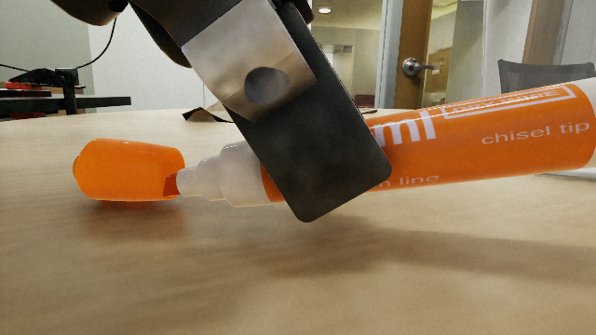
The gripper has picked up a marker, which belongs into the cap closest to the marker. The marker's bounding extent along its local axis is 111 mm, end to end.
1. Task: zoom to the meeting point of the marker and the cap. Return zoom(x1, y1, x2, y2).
zoom(60, 90, 270, 300)
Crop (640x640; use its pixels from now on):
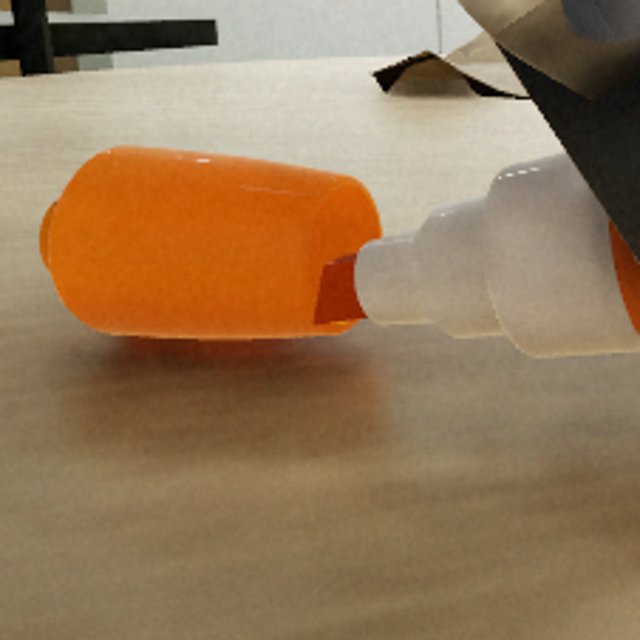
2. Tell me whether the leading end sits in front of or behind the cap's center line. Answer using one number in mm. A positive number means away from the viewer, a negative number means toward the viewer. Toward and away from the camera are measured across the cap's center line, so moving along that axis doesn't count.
-7
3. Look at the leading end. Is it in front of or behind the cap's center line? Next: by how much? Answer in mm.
In front, 7 mm
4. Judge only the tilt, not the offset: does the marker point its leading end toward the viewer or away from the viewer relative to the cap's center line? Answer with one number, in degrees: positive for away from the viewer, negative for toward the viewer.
+4
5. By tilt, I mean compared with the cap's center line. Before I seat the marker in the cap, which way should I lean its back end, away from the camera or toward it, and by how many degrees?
Away from the camera, by 4 degrees.
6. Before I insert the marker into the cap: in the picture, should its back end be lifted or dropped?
Dropped
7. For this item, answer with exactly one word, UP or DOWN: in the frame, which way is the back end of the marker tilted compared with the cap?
UP
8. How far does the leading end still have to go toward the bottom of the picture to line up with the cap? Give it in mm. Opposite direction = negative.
-4
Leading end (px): (318, 302)
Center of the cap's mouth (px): (345, 254)
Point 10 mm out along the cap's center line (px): (447, 261)
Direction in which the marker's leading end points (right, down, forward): [-0.97, 0.14, 0.19]
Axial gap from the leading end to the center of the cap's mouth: 2 mm
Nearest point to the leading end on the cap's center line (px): (362, 255)
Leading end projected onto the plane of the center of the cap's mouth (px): (300, 301)
